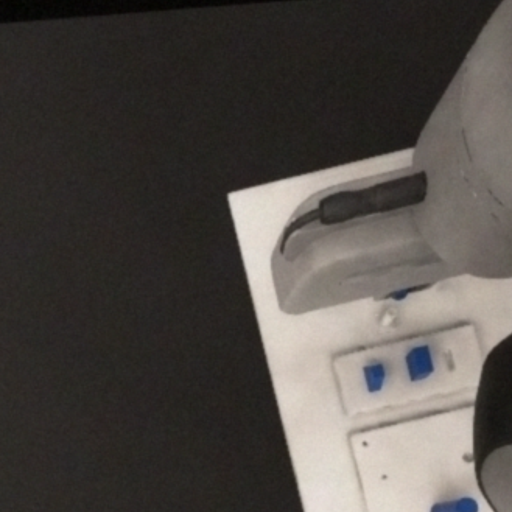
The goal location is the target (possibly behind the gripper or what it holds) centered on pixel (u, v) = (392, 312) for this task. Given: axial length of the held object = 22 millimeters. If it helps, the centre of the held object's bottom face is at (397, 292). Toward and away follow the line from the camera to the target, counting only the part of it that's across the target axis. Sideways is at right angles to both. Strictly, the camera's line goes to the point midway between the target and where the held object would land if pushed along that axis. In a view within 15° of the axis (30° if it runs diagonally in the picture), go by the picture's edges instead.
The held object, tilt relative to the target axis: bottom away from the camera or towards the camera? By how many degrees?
Hard to tell from this view: probably between 29.0° towards and 5.0° away. A closer look or another angle would help.

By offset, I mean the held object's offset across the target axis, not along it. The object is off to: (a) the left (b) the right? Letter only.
a

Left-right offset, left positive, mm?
5 mm
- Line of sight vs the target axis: 32.3°
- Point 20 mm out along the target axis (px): (401, 298)
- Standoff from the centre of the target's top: 22 mm
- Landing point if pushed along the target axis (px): (387, 307)
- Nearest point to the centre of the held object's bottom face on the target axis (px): (402, 297)
